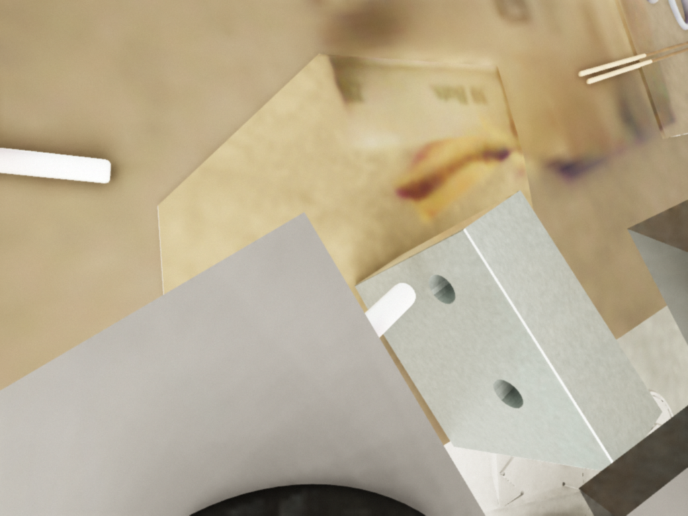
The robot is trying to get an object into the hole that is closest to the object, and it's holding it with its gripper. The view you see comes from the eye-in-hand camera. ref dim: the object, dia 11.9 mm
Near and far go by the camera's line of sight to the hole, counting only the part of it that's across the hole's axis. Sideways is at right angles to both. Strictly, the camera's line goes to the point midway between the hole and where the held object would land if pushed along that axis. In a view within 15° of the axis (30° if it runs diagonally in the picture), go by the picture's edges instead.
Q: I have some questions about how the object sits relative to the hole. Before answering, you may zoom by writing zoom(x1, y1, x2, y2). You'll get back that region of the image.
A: zoom(350, 220, 500, 370)
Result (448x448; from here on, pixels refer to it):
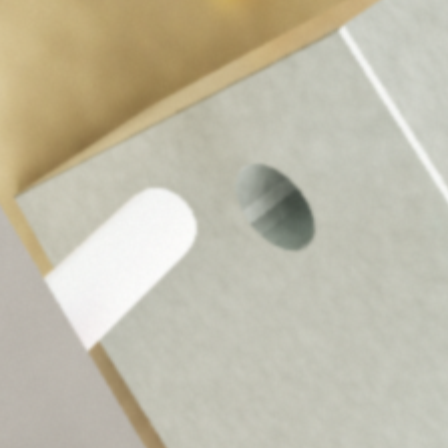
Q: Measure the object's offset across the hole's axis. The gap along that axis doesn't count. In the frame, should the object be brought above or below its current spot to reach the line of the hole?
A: Below
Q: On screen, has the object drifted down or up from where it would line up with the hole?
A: Up
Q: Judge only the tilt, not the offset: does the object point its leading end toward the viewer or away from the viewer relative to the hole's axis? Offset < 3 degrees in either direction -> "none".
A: away
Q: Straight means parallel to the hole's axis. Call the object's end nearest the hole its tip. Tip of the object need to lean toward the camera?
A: Yes
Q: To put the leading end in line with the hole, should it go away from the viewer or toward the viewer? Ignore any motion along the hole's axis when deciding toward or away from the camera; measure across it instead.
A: toward
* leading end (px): (168, 216)
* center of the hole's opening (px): (274, 207)
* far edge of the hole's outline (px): (250, 224)
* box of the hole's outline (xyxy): [235, 163, 314, 251]
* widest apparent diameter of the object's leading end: 72 px
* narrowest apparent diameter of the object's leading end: 51 px
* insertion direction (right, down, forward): [0.75, -0.46, 0.48]
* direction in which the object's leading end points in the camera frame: [0.59, -0.42, 0.69]
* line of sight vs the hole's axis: 53.6 degrees
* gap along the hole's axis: 17 mm
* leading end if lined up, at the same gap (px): (205, 259)
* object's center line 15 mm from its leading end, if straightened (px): (101, 264)
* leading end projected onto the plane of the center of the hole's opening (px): (237, 166)
